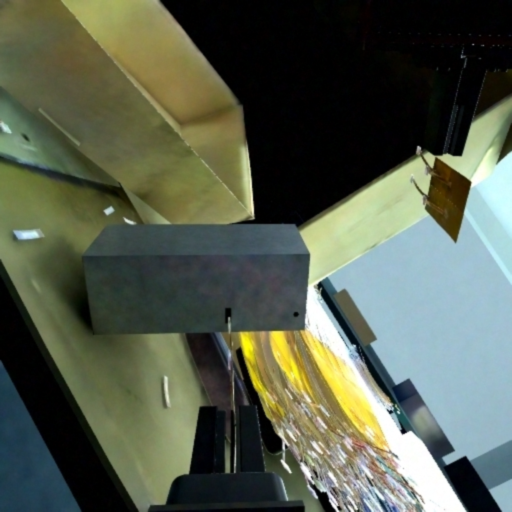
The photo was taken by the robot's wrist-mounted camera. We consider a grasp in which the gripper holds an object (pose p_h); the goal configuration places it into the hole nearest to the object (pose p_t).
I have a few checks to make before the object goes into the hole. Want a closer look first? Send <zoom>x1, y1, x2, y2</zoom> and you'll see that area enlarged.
<zoom>180, 270, 280, 370</zoom>
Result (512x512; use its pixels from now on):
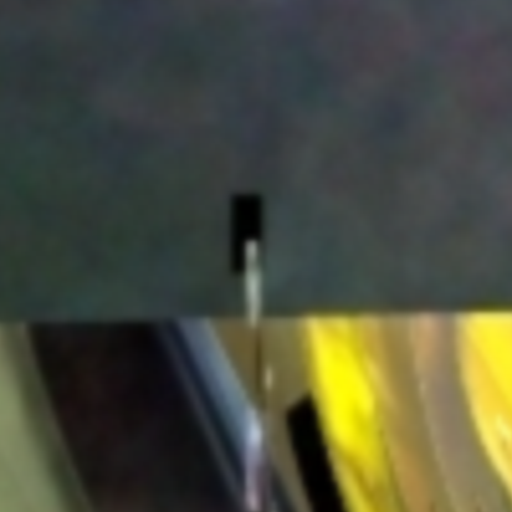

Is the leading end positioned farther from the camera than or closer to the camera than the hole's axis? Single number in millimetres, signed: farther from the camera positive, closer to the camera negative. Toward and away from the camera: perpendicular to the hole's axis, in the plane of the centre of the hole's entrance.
+4

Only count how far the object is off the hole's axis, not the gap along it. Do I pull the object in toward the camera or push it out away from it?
Pull it in toward the camera, 4 mm.

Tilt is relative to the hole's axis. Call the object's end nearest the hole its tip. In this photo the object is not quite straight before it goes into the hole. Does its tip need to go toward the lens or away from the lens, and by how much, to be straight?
Toward the lens, 3°

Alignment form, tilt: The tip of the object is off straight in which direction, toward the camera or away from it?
The tip is off straight by 3° away from the camera.

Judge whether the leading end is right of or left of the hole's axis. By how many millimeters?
0 mm
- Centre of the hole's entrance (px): (247, 234)
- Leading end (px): (252, 269)
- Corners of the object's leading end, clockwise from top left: (247, 240), (257, 239), (257, 297), (248, 297)
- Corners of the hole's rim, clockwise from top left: (232, 197), (261, 196), (262, 270), (233, 271)
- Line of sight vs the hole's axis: 30 degrees
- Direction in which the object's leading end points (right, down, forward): [-0.07, -0.33, 0.94]
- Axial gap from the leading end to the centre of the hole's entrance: 1 mm
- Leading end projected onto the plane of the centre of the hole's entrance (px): (252, 264)
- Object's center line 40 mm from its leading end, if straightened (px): (259, 496)
